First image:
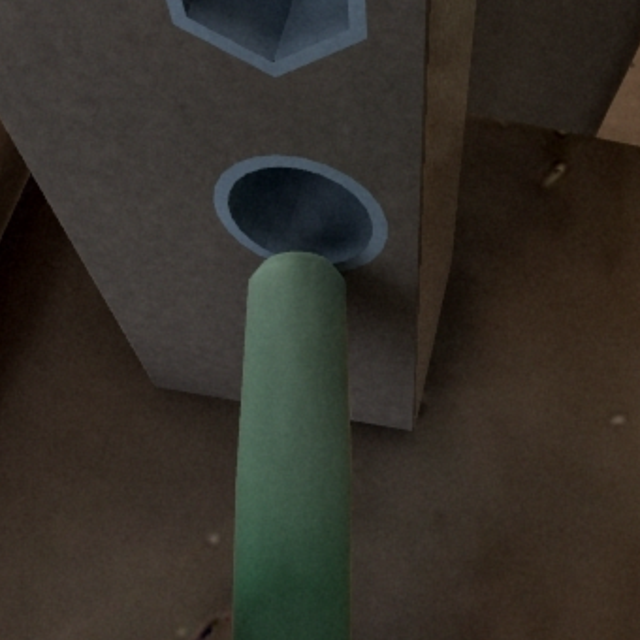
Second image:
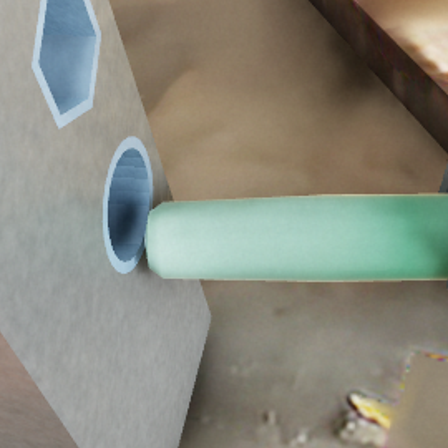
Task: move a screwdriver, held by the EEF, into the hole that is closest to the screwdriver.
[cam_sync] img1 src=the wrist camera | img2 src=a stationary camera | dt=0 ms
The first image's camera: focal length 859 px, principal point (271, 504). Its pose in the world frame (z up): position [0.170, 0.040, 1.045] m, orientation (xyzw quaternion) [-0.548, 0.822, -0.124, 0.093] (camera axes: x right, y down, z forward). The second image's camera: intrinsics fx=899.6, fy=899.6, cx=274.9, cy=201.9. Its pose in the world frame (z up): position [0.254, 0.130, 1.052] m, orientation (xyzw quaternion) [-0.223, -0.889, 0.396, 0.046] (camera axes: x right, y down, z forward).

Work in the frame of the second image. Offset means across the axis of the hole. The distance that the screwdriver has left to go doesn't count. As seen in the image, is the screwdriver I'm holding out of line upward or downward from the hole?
downward

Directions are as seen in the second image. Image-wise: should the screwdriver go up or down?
Up

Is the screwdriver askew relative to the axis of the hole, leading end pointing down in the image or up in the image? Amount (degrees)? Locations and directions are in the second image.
down, 4°

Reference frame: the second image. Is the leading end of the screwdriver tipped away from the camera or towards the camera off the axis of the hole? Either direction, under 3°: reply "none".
towards

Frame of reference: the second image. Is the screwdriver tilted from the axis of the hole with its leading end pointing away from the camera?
no

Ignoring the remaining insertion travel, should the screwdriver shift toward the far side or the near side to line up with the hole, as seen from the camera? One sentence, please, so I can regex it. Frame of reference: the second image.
It should shift toward the near side.

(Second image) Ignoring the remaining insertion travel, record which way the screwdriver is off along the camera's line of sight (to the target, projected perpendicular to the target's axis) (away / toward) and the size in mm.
Away, 6.4 mm
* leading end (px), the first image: (297, 262)
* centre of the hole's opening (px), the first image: (299, 219)
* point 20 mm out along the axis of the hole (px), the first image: (262, 348)
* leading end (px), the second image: (144, 240)
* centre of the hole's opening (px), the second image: (129, 205)
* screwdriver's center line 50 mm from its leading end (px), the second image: (415, 239)
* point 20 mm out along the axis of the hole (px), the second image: (239, 212)
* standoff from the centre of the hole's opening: 0.9 mm
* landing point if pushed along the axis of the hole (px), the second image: (139, 239)
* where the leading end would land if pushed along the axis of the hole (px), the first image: (298, 257)
